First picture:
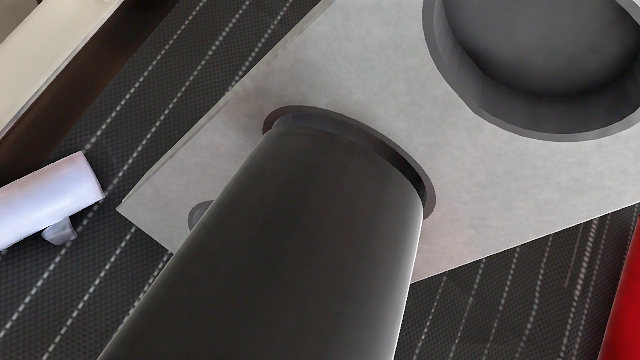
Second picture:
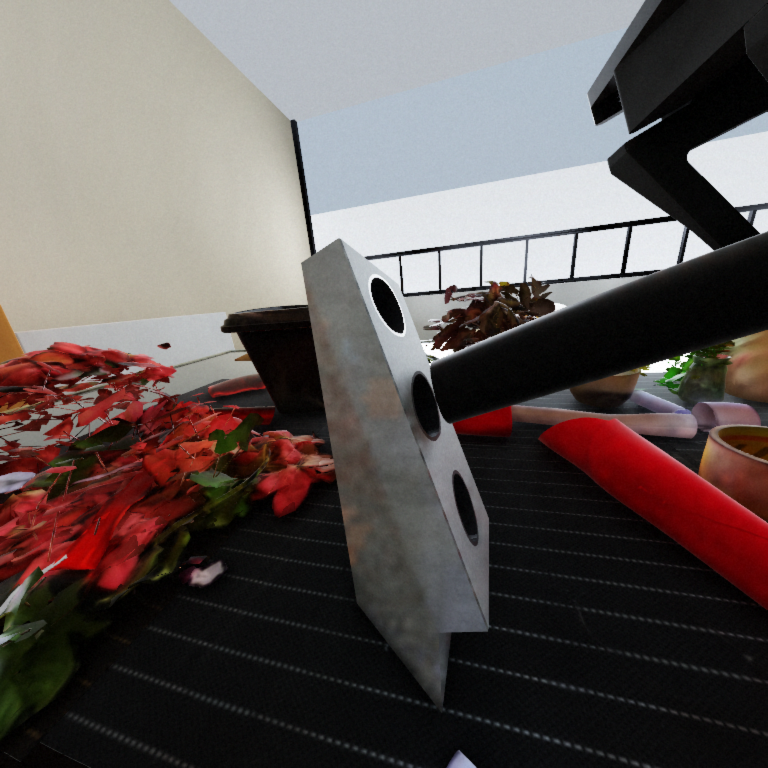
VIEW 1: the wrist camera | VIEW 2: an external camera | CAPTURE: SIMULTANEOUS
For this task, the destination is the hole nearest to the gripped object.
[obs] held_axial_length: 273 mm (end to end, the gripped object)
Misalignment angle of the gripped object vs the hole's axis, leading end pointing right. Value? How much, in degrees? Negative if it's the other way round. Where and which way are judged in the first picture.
+1.5
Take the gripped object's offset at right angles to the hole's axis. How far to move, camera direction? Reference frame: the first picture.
4.1 mm away from the camera.
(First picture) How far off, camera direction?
4.1 mm too close to the camera.
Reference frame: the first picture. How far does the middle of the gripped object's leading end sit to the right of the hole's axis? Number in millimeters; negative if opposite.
0.0
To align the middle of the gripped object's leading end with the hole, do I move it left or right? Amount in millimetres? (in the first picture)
0.0 mm
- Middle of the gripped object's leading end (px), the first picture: (341, 183)
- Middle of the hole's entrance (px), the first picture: (346, 170)
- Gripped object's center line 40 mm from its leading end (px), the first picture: (280, 317)
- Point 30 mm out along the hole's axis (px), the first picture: (311, 255)
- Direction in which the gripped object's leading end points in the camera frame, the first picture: [0.32, -0.63, 0.71]
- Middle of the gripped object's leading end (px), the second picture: (440, 391)
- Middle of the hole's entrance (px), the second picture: (426, 403)
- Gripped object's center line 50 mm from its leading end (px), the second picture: (551, 353)
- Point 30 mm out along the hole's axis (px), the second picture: (485, 383)
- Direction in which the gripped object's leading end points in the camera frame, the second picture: [-0.86, 0.34, 0.39]
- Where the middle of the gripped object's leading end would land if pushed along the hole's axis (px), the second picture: (423, 397)
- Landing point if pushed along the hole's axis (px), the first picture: (350, 160)
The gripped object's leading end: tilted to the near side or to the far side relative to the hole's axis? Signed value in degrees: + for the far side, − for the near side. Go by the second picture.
+1.5
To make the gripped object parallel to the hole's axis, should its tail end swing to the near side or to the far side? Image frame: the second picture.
Far side
